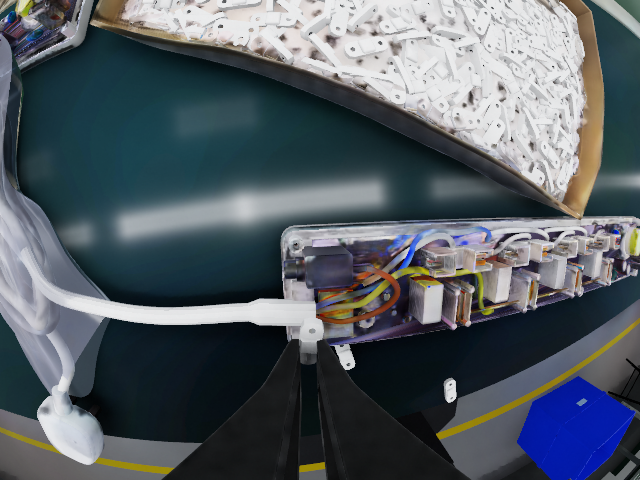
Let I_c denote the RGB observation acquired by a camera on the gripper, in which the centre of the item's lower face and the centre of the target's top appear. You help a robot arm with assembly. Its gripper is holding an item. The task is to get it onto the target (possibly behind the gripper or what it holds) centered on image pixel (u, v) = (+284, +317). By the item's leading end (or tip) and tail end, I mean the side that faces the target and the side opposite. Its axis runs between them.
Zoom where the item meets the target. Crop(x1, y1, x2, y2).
crop(200, 250, 390, 440)
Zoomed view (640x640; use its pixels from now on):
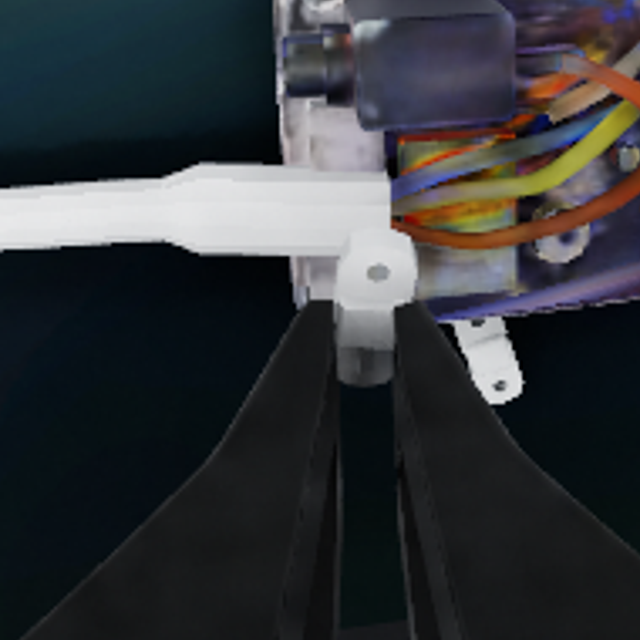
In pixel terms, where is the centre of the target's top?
(283, 226)
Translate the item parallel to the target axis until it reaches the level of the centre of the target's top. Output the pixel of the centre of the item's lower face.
(353, 221)
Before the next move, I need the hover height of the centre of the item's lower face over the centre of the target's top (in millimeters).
22 mm
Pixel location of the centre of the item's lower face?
(369, 301)
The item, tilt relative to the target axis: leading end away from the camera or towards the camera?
Towards
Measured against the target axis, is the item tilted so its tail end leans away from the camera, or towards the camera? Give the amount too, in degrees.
Away, 16°
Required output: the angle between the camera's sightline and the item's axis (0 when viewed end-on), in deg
44°
